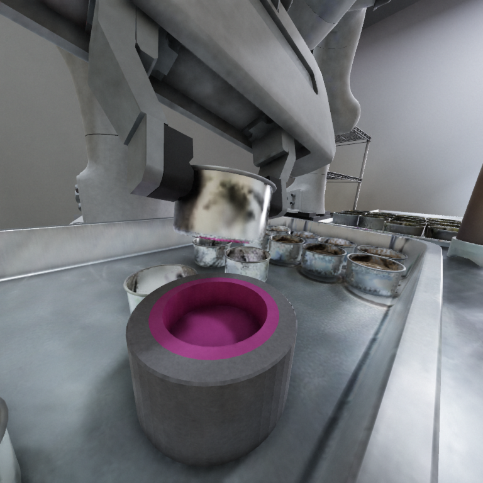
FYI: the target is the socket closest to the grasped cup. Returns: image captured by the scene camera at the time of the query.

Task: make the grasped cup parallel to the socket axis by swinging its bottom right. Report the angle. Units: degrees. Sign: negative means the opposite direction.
+6

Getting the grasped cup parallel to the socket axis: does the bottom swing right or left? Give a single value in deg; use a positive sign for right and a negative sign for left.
+6

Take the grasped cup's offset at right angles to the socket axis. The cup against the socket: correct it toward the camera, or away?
toward the camera

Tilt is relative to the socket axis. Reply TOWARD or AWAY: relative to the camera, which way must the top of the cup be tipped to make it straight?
TOWARD

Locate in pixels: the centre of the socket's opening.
(216, 305)

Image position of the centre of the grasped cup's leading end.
(219, 237)

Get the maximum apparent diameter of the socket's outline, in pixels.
105

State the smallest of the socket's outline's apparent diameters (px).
65

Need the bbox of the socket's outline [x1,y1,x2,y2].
[162, 281, 267, 346]

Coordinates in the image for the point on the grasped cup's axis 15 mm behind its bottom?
(223, 203)

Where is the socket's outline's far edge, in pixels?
(217, 281)

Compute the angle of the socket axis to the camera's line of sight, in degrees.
55

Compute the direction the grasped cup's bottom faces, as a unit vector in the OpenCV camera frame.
[-0.13, 0.99, 0.08]

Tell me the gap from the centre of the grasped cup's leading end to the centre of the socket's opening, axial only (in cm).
2.6

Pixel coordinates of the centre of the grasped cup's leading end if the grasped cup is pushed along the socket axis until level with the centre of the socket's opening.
(218, 290)
